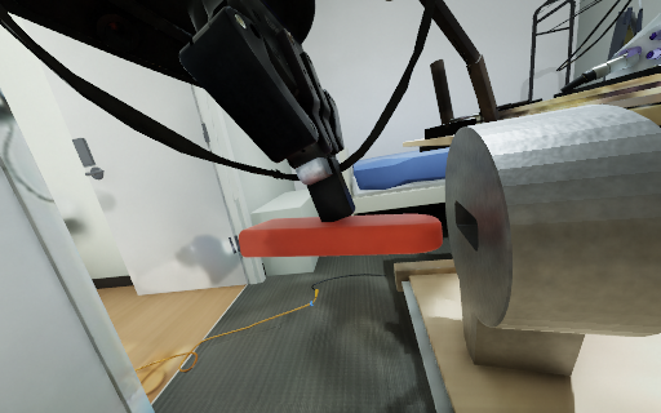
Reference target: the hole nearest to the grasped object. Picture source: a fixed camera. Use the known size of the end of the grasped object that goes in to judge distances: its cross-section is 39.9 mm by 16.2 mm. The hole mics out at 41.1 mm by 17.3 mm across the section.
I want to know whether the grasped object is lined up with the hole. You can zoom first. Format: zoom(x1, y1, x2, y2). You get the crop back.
zoom(150, 23, 540, 413)
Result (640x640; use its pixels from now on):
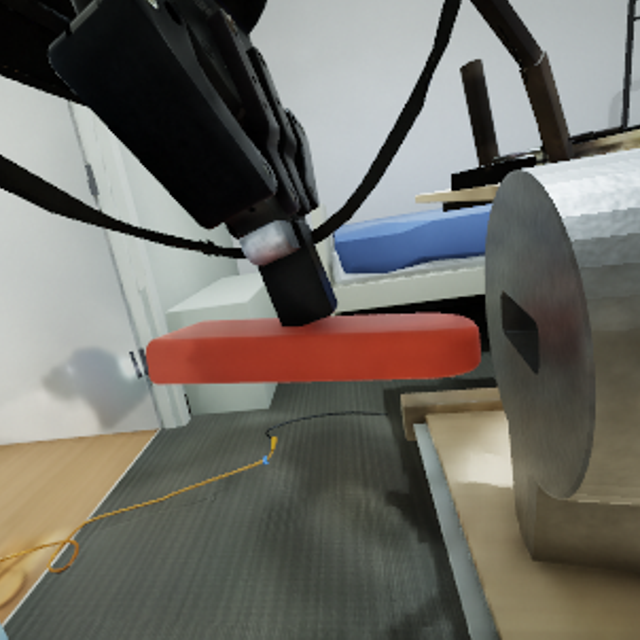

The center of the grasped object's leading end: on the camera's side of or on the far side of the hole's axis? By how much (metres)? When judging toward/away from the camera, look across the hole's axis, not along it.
Hard to tell from this view: probably between 0.0100 m to the camera's side and 0.0010 m to the far side. I'd look again from closer, or from another side.

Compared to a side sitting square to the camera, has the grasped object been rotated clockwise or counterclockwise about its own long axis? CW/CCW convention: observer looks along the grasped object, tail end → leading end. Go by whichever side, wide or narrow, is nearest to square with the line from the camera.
Clockwise

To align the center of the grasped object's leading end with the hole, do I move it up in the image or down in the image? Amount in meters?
Up, 0.0036 m

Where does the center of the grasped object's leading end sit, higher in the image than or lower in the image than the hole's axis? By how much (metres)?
Lower, 0.0036 m

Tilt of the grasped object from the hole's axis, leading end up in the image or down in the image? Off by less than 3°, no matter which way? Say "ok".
ok

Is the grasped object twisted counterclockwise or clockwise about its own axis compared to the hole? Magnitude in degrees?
Counterclockwise, 8°
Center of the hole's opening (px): (517, 327)
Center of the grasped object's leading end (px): (478, 340)
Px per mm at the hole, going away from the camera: 0.8
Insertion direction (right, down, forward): [0.95, -0.09, -0.30]

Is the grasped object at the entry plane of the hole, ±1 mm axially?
No
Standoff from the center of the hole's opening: 0.0127 m
